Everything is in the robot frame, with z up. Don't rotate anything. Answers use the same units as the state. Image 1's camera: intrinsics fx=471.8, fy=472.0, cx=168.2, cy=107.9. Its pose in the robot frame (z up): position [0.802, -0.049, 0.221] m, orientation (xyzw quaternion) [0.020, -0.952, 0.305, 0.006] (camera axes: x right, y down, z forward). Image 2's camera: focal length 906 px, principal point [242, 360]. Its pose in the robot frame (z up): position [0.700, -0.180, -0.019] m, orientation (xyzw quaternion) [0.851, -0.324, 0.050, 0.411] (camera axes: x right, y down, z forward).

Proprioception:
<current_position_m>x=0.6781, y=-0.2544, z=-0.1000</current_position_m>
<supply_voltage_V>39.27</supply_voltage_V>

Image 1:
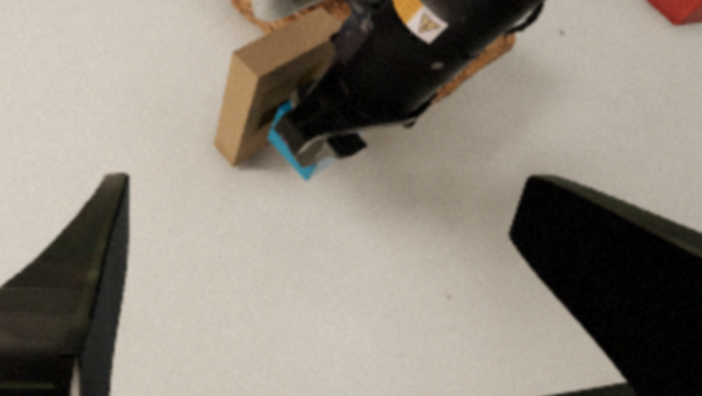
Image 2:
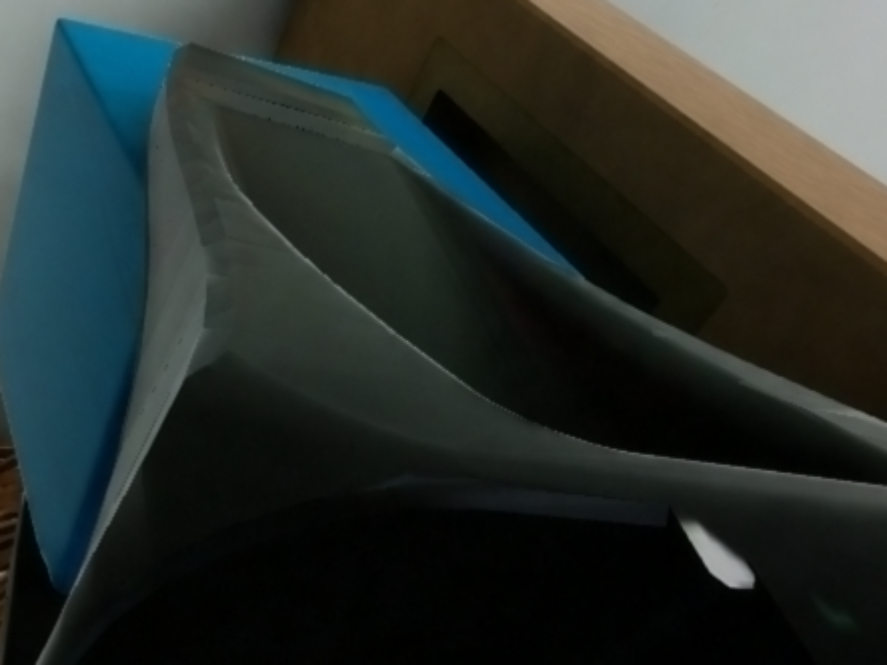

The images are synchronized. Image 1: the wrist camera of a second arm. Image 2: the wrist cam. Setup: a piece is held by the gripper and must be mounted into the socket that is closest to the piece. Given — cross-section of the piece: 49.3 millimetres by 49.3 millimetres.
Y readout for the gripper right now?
-0.2544 m
